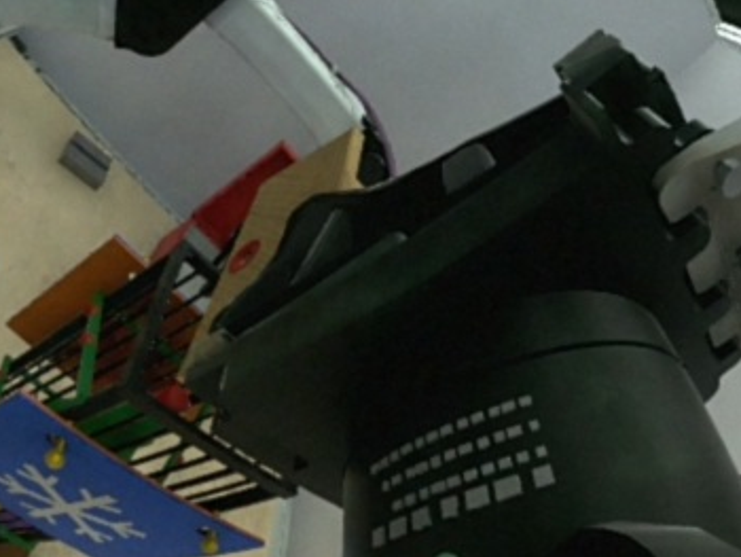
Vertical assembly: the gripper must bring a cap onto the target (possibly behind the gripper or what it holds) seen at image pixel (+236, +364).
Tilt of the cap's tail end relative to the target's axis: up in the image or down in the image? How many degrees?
6.9 deg down
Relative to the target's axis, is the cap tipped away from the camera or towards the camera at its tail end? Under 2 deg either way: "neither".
Towards
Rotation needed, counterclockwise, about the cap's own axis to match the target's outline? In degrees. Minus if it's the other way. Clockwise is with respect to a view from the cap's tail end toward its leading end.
-0.2
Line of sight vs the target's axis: 53.6 deg
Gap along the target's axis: 37.7 mm
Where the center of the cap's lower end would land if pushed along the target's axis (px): (250, 373)
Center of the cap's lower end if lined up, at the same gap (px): (300, 331)
